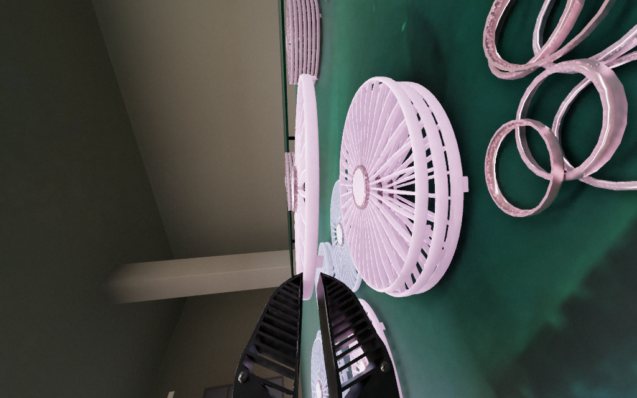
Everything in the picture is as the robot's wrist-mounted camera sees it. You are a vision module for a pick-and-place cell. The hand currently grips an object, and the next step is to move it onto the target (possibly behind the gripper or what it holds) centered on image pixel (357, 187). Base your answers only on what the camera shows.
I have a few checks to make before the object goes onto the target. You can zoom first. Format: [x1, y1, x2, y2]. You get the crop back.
[200, 0, 470, 270]
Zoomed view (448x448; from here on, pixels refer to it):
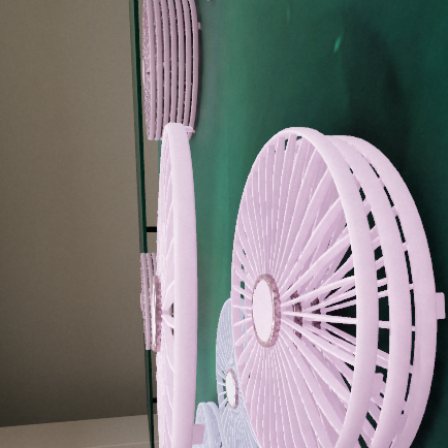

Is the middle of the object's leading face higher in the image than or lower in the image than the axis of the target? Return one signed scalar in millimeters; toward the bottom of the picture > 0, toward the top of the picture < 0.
-0.4

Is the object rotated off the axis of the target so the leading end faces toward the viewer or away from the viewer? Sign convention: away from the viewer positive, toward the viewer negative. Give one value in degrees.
-1

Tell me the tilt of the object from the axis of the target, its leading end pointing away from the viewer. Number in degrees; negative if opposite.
-1

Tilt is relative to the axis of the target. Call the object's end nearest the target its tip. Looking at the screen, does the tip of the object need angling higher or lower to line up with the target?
Higher

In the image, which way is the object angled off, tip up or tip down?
Tip down

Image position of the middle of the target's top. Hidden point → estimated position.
(261, 311)

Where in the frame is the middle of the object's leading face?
(182, 313)

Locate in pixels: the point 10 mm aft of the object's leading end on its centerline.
(158, 313)

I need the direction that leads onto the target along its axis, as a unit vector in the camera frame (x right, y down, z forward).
[0.99, -0.06, 0.15]

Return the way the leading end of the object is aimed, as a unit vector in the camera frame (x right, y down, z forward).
[0.99, 0.00, 0.13]

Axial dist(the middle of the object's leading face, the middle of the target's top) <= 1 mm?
No

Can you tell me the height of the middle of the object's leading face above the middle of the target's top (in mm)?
34.0 mm

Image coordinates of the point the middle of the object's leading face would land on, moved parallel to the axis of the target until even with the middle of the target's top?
(261, 310)

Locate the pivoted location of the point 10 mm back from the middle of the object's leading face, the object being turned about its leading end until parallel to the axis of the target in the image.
(158, 315)
